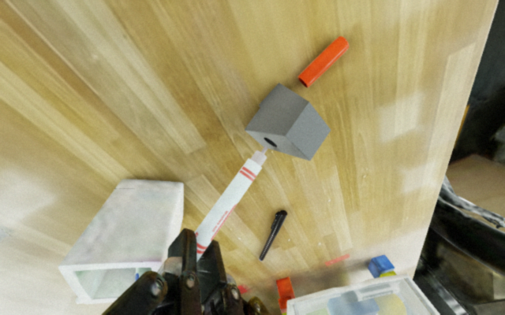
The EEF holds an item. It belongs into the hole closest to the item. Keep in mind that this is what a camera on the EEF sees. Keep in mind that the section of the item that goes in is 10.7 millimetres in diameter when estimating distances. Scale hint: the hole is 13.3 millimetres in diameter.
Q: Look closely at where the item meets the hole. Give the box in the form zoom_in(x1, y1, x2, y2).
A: zoom_in(210, 110, 310, 210)
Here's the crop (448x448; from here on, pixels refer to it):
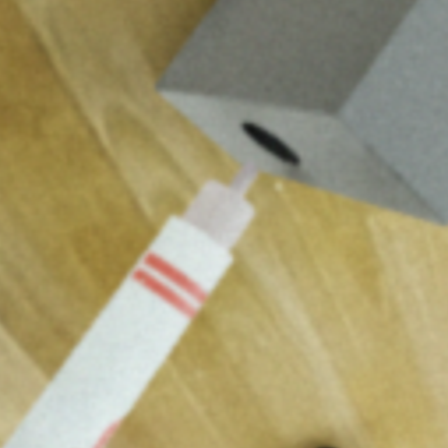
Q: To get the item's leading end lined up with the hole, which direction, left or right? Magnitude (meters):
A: 0.000 m
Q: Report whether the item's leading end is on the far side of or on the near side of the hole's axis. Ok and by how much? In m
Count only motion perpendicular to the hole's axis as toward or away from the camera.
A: Hard to tell from this view: somewhere between 0.008 m to the near side and 0.005 m to the far side. I'd look again from closer, or from another side.
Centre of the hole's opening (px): (270, 143)
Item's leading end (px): (254, 164)
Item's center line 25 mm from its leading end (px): (178, 271)
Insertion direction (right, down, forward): [0.58, -0.81, 0.10]
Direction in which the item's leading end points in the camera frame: [0.58, -0.80, 0.15]
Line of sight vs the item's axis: 76°
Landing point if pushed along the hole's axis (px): (267, 145)
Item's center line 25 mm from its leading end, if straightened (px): (178, 271)
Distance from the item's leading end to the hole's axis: 0.003 m
